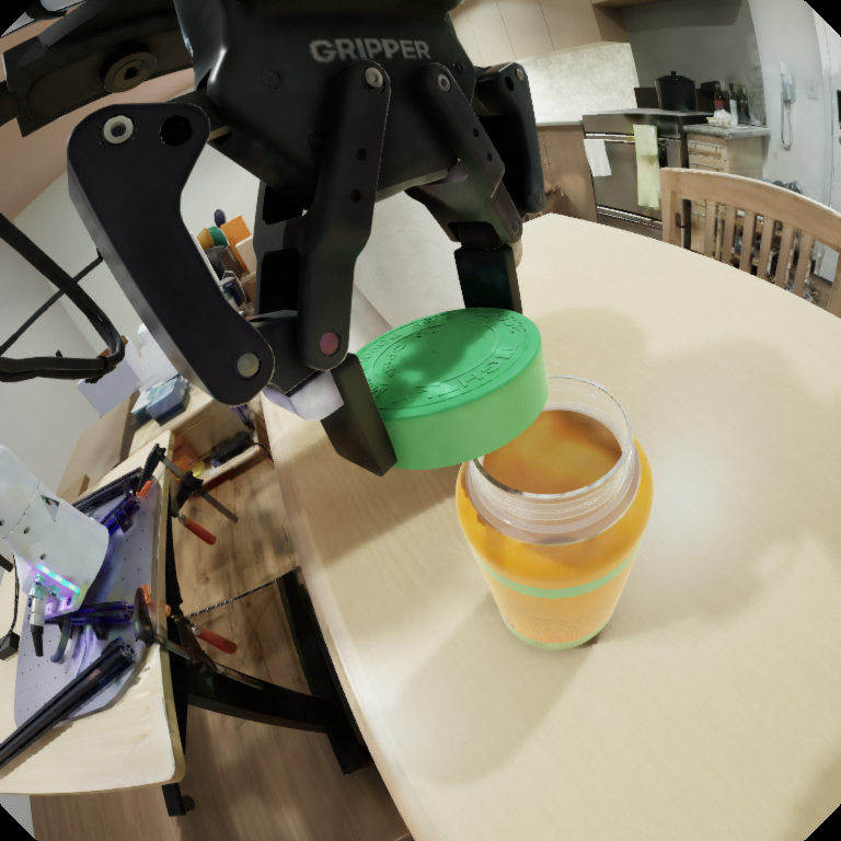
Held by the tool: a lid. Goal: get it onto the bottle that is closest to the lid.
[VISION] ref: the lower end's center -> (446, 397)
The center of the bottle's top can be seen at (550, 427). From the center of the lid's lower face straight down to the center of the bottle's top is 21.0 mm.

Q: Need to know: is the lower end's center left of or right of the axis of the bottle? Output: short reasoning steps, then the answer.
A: Lower end at (446, 397), bottle at (550, 427)
Gap along the axis ≈ 21.0 mm
Pushed straight on, it lands at (460, 437)
Its miss has a component of 89.6 px left
Scale that way ≈ 2.68 px/mm
Offset = 89.6 / 2.68 = 33.4 mm
=> left

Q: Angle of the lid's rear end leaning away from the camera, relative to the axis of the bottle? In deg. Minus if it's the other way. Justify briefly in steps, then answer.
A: If it were straight, the lid would be seen about 51° from end-on
It's seen about 59° from end-on
Its rear end leans 59 - 51 = 8° away from the camera, so its lower end points towards the camera
=> 8

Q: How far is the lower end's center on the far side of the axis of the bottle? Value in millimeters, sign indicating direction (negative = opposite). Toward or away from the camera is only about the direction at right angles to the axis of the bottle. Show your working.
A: Lower end at (446, 397), bottle at (550, 427)
Gap along the axis ≈ 21.0 mm
Pushed straight on, it lands at (460, 437)
Its miss has a component of 10.8 px away from the camera
Scale that way ≈ 1.96 px/mm
Offset = 10.8 / 1.96 = 5.5 mm
=> 5.5

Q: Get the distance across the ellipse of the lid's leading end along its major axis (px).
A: 204 px

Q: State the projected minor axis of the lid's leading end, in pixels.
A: 110 px

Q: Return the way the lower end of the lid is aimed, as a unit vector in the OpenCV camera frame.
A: [0.29, 0.78, 0.55]

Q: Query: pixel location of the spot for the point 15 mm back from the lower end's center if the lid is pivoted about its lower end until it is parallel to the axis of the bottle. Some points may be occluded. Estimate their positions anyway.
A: (434, 362)
